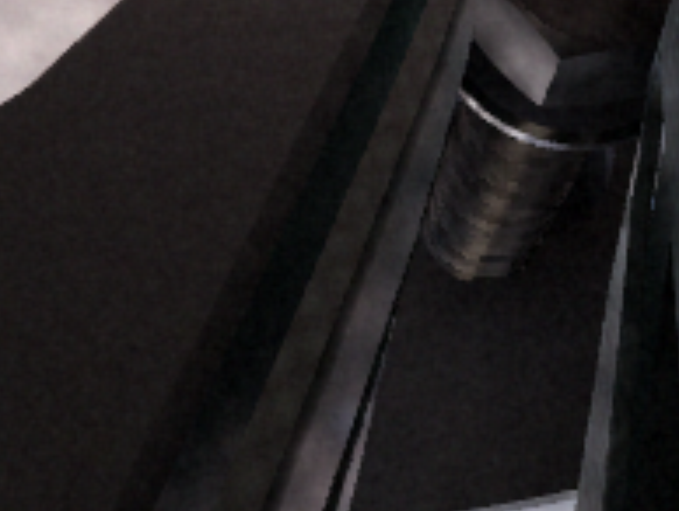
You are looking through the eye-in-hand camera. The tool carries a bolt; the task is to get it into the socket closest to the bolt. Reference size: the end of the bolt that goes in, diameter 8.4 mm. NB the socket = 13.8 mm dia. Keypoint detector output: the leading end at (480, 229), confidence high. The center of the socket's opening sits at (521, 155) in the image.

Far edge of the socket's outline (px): (509, 75)
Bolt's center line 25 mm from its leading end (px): (556, 52)
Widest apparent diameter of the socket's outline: 187 px
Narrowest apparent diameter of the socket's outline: 163 px
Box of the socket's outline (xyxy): [427, 74, 614, 241]
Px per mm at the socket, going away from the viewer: 11.9
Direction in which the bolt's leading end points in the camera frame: [-0.15, 0.50, 0.85]
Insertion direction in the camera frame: [0.09, 0.51, 0.85]
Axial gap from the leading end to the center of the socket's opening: 1.7 mm

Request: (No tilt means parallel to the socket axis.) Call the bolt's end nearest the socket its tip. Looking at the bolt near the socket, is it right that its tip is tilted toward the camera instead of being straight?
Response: No

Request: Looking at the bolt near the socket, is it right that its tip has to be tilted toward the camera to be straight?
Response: Yes

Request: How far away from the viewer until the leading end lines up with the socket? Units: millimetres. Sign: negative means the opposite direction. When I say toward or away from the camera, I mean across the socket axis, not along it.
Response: 6.4

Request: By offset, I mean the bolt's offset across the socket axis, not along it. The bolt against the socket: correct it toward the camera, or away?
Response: away

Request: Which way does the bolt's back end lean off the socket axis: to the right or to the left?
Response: Right

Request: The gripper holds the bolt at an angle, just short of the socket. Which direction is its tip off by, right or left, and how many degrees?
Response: Left, 14 degrees
